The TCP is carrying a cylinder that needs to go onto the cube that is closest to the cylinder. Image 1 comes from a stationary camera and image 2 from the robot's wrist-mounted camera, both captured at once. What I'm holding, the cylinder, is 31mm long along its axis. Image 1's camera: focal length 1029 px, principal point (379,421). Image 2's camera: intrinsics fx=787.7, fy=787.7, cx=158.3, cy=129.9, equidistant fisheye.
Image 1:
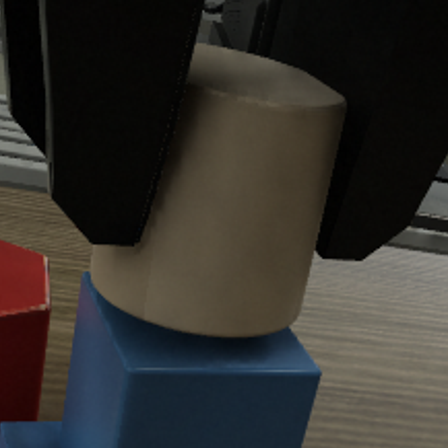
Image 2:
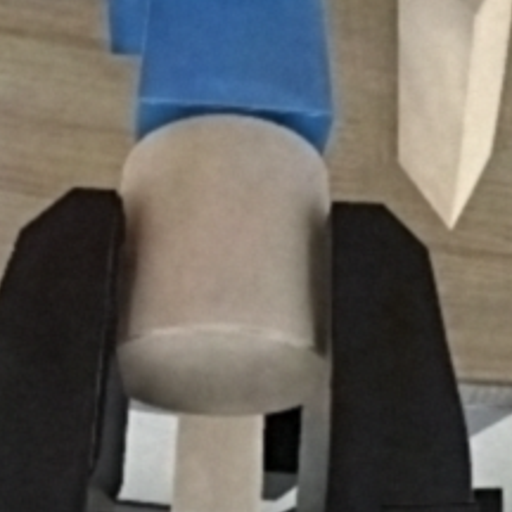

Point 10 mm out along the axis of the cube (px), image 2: (225,227)

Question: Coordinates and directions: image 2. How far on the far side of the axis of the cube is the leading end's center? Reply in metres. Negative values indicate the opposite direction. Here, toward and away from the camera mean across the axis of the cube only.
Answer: -0.0020

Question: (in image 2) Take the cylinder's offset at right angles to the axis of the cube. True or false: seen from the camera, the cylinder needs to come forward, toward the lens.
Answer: False
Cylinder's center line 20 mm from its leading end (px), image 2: (220,303)
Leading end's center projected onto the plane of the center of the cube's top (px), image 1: (193,312)
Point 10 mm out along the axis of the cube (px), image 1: (212,253)
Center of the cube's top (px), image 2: (227,168)
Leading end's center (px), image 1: (197,292)
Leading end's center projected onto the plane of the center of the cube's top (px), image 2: (225,160)
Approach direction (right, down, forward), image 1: [-0.26, 0.84, 0.48]
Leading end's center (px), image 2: (225,178)
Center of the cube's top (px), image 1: (199,319)
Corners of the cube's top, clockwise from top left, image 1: (79,268), (257,279), (326,372), (126,369)

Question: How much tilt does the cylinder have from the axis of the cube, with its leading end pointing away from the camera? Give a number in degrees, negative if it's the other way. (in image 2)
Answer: 2

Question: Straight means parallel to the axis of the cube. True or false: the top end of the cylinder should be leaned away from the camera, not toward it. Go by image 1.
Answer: False

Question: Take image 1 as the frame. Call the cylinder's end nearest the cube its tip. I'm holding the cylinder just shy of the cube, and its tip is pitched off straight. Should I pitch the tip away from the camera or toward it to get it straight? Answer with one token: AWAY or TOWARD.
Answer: AWAY
